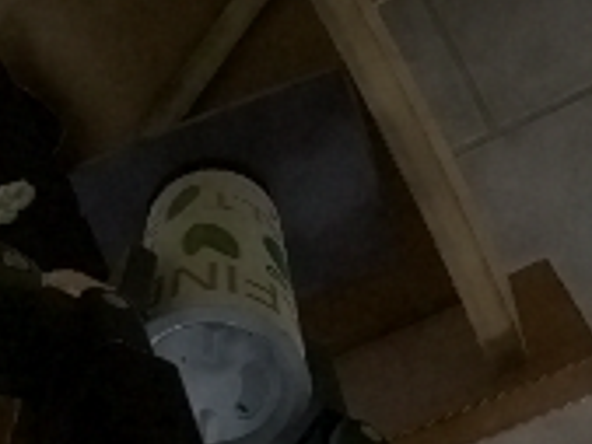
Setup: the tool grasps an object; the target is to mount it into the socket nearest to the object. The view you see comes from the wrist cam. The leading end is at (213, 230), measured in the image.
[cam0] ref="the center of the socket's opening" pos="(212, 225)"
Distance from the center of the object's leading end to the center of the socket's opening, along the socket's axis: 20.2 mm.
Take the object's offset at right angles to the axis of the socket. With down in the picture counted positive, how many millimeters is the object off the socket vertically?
-2.9 mm
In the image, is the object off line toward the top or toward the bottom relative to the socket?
Toward the top
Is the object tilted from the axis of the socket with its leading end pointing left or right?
Right
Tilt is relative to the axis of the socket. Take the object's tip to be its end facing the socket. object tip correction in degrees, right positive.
-3
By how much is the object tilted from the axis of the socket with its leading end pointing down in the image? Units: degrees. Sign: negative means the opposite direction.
-8
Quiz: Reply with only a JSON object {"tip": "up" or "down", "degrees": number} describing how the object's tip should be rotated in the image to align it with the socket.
{"tip": "down", "degrees": 8}
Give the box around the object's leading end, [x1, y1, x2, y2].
[148, 168, 278, 289]
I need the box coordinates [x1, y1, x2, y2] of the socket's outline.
[144, 158, 279, 289]
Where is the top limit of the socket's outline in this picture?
(212, 158)
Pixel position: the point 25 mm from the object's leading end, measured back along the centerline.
(213, 263)
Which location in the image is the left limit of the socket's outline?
(143, 225)
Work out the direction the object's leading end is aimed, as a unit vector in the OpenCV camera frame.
[0.03, -0.48, 0.88]
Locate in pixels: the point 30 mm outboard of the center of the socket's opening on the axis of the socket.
(216, 247)
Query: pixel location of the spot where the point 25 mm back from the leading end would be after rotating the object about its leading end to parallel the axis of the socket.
(217, 250)
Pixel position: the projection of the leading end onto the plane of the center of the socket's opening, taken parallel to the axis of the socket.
(210, 217)
